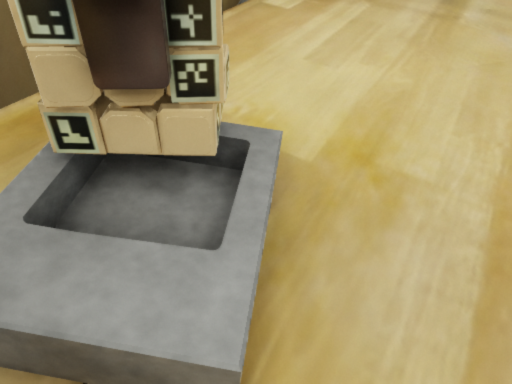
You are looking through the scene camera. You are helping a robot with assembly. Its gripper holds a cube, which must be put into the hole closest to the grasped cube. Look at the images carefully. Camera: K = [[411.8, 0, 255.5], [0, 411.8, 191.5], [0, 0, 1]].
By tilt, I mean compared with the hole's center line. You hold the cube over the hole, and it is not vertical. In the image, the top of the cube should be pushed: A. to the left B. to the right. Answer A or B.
B
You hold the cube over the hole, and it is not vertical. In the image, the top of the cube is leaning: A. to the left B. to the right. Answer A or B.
A
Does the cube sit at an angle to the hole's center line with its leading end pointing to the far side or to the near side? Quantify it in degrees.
near side, 1.3°
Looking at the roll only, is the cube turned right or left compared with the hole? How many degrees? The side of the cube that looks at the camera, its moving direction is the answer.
right, 6.6°
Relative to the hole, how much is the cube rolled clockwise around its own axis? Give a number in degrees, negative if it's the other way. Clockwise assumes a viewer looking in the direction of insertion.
-6.6
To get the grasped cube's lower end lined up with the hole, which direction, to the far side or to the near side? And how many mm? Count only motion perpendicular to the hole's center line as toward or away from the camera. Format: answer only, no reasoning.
near side, 31.4 mm
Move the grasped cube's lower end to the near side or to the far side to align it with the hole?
near side
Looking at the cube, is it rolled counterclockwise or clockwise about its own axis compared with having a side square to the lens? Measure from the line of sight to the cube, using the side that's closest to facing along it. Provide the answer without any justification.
clockwise
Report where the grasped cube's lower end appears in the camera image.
[151, 115]
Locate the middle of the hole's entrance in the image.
[152, 175]
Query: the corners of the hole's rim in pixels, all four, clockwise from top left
[104, 117], [251, 140], [219, 256], [18, 222]
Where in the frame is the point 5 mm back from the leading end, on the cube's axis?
[150, 104]
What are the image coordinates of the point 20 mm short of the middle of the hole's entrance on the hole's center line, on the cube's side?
[147, 125]
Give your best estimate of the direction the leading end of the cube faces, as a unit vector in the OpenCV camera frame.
[-0.02, 0.76, 0.65]
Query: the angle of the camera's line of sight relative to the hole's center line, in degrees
51.2°
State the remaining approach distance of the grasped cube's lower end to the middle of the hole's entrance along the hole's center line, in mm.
4.6 mm
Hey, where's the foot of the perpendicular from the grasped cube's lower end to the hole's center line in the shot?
[151, 164]
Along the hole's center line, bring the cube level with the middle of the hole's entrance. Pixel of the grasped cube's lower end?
[152, 125]
